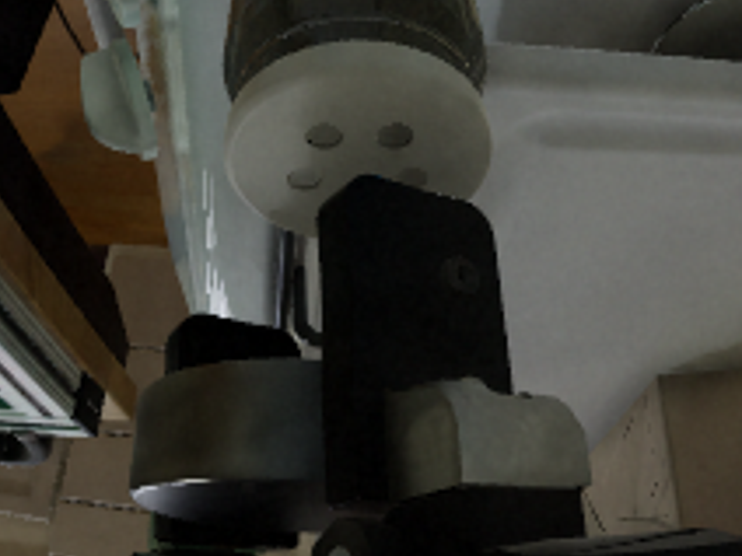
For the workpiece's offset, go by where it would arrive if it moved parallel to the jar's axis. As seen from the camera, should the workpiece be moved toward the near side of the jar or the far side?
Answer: near

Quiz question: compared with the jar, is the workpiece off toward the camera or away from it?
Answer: Away from it

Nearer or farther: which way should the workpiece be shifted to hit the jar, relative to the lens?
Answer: Nearer

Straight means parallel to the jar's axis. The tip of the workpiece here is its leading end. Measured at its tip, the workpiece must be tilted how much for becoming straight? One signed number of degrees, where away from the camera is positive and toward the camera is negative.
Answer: +7°

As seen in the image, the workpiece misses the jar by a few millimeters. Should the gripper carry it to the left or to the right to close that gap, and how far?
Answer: To the right, 7 mm

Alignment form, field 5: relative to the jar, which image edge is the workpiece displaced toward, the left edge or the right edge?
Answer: Left edge

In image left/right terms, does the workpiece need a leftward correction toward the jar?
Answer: No
